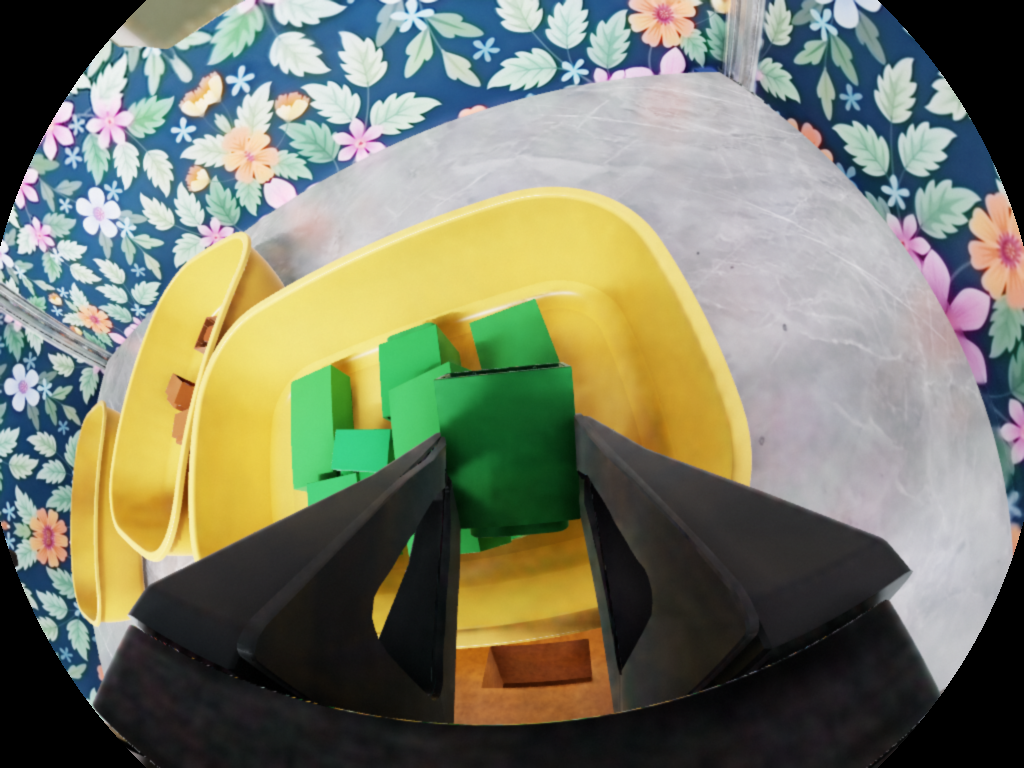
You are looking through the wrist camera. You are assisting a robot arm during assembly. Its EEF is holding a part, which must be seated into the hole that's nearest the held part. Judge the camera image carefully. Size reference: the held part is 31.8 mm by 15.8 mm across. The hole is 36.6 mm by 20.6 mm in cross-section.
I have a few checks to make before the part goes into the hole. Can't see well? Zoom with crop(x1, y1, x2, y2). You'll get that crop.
crop(260, 230, 790, 760)
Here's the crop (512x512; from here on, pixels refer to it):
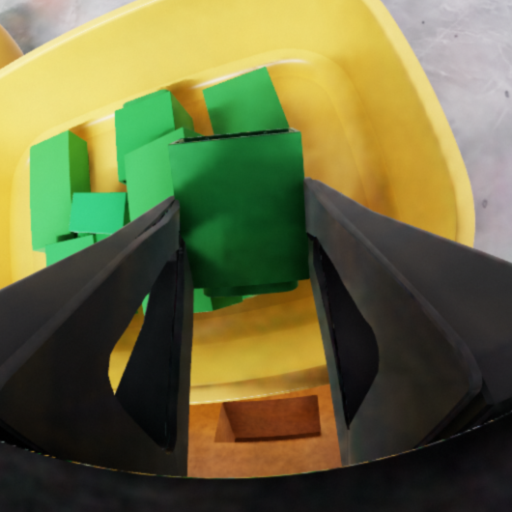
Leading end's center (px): (250, 286)
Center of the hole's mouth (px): (267, 419)
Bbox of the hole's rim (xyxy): [213, 394, 321, 442]
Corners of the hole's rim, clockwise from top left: (221, 402), (317, 394), (321, 436), (213, 442)
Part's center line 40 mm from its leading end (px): (236, 146)
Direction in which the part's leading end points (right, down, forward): [0.10, 0.99, 0.12]
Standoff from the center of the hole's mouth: 57.2 mm
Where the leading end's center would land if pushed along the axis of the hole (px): (278, 412)
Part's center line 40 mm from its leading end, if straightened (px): (222, 149)
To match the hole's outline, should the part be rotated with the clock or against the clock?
with
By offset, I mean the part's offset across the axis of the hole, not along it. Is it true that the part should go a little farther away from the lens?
No
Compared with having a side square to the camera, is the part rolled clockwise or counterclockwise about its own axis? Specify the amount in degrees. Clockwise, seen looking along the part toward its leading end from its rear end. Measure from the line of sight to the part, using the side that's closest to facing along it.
Clockwise, 3 degrees
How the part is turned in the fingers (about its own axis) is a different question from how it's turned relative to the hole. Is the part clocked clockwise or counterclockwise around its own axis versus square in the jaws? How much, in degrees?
0 degrees
